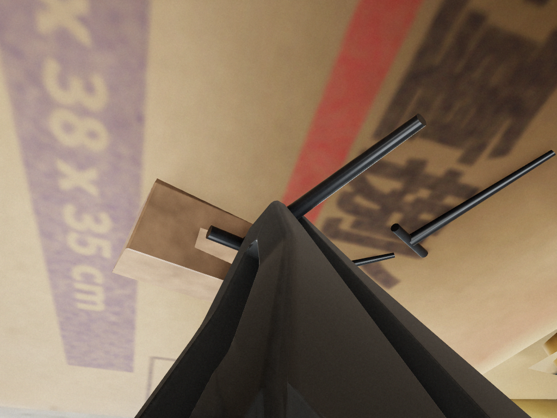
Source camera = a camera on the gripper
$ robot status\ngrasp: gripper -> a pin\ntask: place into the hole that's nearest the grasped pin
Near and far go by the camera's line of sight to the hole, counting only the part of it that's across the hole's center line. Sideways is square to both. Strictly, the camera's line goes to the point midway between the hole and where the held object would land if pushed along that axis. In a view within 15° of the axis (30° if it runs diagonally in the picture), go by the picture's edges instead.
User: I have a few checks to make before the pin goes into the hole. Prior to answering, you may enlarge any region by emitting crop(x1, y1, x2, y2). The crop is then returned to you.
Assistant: crop(130, 40, 460, 370)
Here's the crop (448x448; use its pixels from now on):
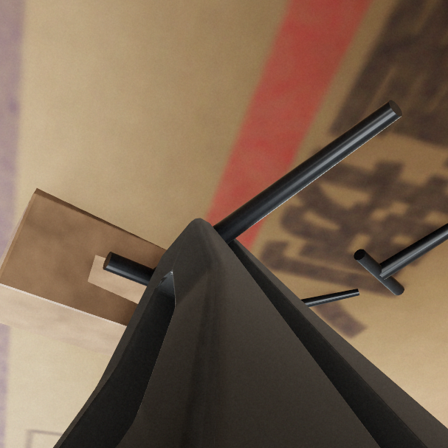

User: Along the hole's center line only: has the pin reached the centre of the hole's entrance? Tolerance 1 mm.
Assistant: yes

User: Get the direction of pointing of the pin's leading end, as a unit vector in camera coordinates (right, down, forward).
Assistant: [-0.54, 0.42, 0.73]

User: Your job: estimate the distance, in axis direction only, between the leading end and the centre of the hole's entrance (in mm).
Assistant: 0.4

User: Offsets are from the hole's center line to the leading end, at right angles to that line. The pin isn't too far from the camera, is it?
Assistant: Yes, it is.

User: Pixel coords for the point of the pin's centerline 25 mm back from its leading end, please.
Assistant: (206, 245)

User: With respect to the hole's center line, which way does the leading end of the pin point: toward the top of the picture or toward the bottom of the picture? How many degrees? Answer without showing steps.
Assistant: 0 degrees

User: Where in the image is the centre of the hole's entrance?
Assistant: (148, 289)

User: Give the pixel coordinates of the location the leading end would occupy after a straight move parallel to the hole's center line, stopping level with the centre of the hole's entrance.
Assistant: (152, 284)

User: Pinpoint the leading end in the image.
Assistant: (153, 283)

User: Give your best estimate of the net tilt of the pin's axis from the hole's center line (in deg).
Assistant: 0
